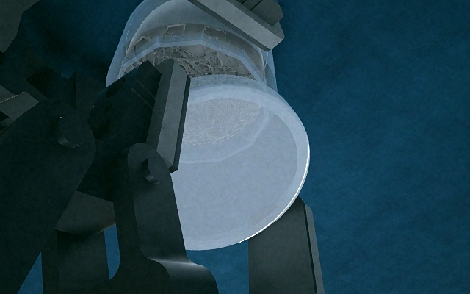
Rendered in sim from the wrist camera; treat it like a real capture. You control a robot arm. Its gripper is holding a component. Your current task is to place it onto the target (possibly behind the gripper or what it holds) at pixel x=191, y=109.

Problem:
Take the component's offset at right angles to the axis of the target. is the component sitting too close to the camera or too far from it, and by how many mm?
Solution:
too far from the camera, 4.1 mm

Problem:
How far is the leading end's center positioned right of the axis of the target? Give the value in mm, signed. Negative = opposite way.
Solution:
8.2

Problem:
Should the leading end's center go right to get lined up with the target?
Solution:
no

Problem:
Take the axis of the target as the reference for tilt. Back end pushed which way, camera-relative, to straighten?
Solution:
Away from the camera.

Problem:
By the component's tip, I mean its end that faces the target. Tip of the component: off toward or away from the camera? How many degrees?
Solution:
Away, 13°
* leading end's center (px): [212, 163]
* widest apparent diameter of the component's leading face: 193 px
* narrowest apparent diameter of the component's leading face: 156 px
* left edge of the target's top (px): [110, 102]
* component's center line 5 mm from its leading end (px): [215, 173]
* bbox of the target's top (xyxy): [111, 40, 269, 163]
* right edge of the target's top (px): [270, 116]
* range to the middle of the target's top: 15.5 cm
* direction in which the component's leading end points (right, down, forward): [-0.26, -0.52, 0.81]
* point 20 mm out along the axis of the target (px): [186, 150]
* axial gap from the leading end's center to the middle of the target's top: 20.8 mm
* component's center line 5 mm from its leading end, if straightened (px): [211, 175]
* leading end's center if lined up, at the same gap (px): [186, 152]
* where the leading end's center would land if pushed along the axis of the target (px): [214, 120]
